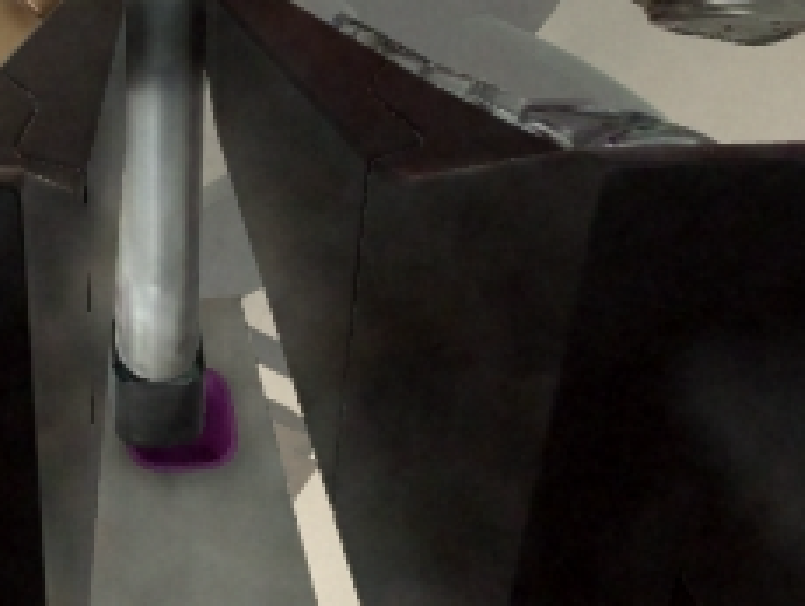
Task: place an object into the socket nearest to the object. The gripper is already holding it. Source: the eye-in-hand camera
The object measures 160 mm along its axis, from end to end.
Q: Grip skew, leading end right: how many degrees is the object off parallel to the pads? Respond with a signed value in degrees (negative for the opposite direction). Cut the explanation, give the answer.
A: 0
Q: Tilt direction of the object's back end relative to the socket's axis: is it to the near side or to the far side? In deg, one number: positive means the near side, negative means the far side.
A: -1
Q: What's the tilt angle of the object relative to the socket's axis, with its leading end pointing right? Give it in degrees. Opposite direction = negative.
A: -1
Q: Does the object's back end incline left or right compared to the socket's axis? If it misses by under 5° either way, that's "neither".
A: neither
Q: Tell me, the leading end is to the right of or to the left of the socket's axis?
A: left
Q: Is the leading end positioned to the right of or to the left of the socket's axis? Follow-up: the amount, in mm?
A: left, 3.6 mm
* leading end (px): (156, 408)
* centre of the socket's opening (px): (179, 415)
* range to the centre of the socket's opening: 16.1 cm
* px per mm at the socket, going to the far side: 6.2
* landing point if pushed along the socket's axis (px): (157, 416)
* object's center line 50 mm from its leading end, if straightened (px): (150, 158)
